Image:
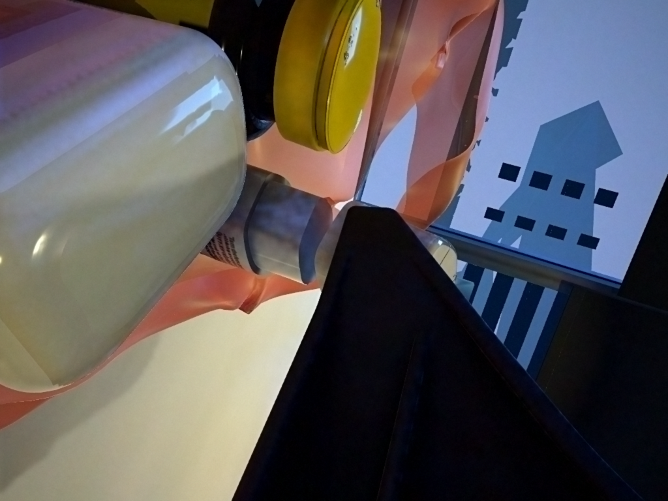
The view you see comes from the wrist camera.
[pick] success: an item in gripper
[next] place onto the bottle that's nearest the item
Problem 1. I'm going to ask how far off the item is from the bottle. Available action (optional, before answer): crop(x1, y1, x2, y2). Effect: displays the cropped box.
crop(220, 160, 410, 350)
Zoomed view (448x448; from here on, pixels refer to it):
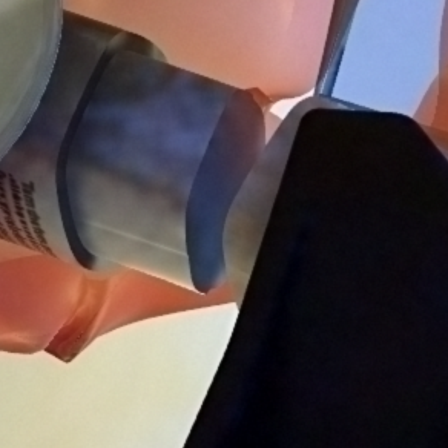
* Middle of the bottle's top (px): (229,198)
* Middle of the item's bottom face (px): (314,232)
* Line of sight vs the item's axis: 66°
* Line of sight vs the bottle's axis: 77°
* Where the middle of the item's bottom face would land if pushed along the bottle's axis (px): (224,201)
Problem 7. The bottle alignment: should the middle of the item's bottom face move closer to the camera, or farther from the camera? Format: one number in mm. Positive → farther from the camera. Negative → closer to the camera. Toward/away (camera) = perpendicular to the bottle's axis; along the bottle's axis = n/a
2
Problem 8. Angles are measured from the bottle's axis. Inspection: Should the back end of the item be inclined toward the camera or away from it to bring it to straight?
The back end should be inclined 17° away from the camera.
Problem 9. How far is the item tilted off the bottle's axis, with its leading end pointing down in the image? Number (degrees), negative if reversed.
-6
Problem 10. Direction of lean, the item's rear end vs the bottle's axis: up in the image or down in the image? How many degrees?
Down, 6°
